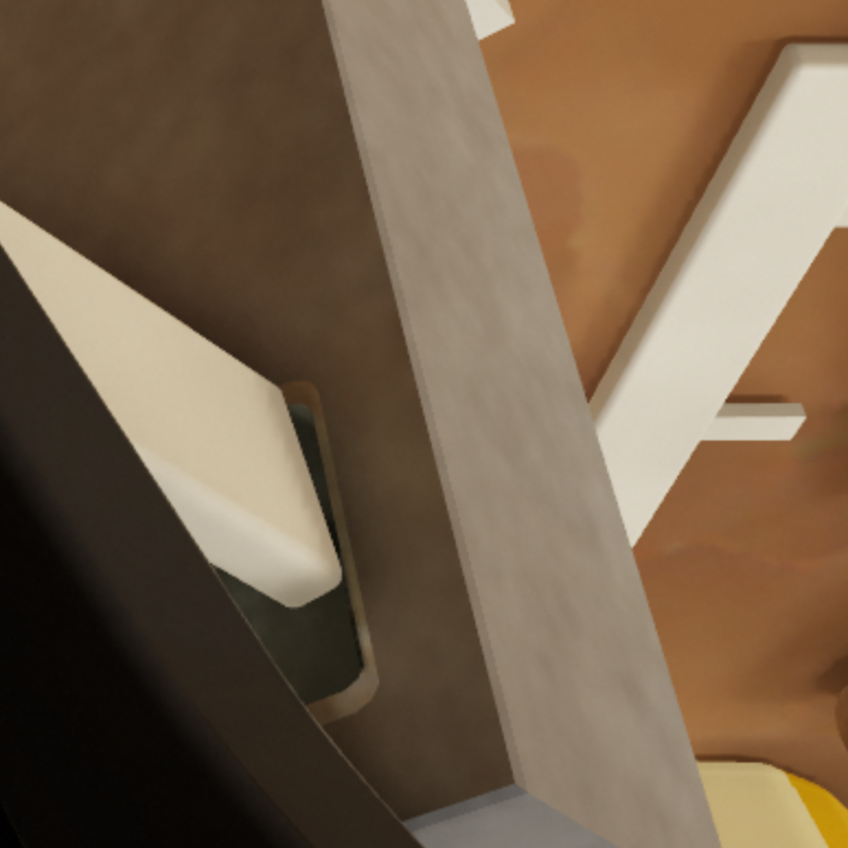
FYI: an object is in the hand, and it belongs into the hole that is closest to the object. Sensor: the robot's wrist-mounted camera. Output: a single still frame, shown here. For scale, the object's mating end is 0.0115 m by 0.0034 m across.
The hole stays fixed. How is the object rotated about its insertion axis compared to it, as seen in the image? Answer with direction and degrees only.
counterclockwise 6 degrees
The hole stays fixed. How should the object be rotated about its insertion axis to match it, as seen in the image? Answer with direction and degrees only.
clockwise 6 degrees
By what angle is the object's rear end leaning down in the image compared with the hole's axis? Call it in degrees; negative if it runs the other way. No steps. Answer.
1
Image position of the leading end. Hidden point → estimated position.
x=289, y=498
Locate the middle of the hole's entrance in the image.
x=273, y=558
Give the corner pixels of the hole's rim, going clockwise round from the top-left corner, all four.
x=188, y=449, x=308, y=394, x=368, y=681, x=235, y=731
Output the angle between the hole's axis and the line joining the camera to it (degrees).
39°
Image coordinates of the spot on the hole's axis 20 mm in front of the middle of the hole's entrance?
x=17, y=395
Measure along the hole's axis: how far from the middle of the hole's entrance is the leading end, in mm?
1.0 mm
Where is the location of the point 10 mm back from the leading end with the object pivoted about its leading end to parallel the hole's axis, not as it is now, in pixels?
x=168, y=417
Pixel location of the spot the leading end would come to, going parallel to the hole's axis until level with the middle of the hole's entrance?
x=299, y=505
